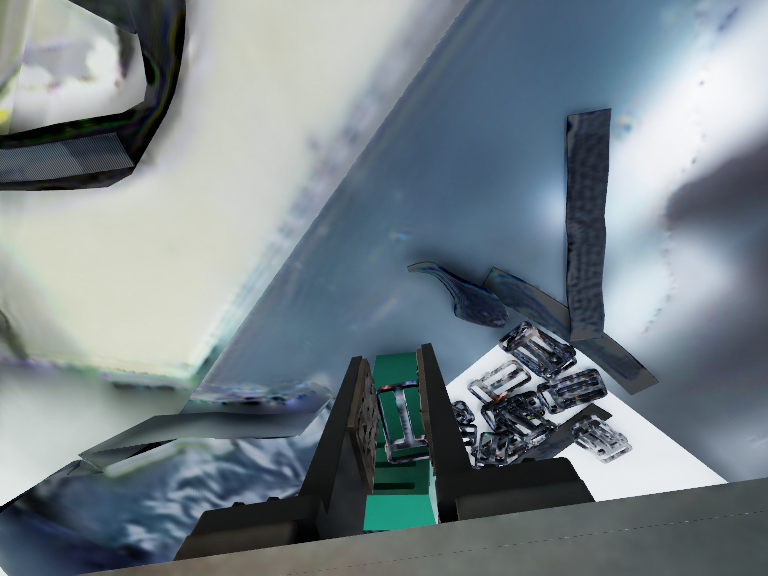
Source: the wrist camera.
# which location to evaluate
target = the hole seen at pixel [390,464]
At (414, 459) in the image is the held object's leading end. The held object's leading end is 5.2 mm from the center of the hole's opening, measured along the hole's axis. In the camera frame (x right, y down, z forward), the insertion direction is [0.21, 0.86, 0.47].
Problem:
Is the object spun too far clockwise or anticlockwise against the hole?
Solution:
anticlockwise
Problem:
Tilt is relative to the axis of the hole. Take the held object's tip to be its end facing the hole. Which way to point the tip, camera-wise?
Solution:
Away from the camera.
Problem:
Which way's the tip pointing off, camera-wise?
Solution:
Toward the camera.
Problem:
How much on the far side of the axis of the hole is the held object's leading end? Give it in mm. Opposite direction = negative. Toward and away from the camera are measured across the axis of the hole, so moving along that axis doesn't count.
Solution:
-5.3
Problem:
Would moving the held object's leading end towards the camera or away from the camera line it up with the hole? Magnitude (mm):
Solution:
away, 5.3 mm
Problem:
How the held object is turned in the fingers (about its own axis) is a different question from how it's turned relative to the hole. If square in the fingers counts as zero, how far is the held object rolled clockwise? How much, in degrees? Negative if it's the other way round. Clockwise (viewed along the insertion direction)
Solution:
-2
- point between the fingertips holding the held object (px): (397, 380)
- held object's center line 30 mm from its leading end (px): (399, 397)
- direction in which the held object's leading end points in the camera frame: [0.22, 0.94, 0.26]
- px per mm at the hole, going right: 2.3
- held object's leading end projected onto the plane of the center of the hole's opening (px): (416, 467)
